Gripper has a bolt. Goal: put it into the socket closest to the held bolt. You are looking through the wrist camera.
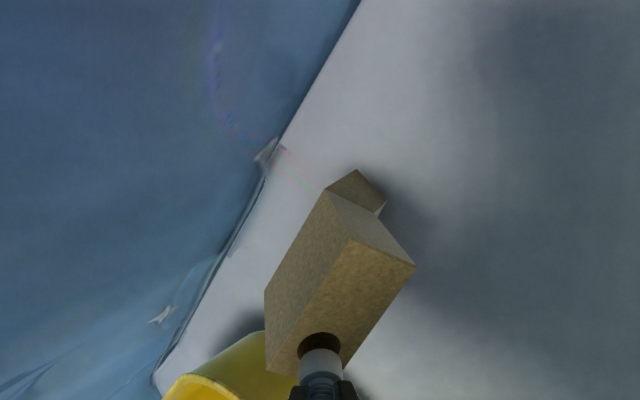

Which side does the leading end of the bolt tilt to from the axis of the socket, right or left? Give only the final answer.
Right

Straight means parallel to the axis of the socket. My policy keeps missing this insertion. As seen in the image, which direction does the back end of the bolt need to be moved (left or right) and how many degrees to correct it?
Right, 8 degrees

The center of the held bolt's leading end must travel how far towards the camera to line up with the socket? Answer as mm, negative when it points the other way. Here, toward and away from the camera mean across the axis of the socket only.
3

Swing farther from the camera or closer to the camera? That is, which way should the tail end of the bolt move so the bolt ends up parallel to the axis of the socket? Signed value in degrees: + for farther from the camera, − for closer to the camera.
0

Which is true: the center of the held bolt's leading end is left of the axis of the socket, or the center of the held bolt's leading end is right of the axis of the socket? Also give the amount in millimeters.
Left, 1 mm
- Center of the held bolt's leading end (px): (320, 362)
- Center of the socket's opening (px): (319, 349)
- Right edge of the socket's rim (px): (340, 343)
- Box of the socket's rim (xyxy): [297, 331, 340, 366]
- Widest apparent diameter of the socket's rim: 45 px
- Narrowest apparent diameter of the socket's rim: 33 px
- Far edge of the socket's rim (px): (322, 365)
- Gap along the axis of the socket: 2 mm
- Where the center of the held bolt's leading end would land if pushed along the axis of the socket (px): (318, 356)
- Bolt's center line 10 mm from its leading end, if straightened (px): (326, 392)
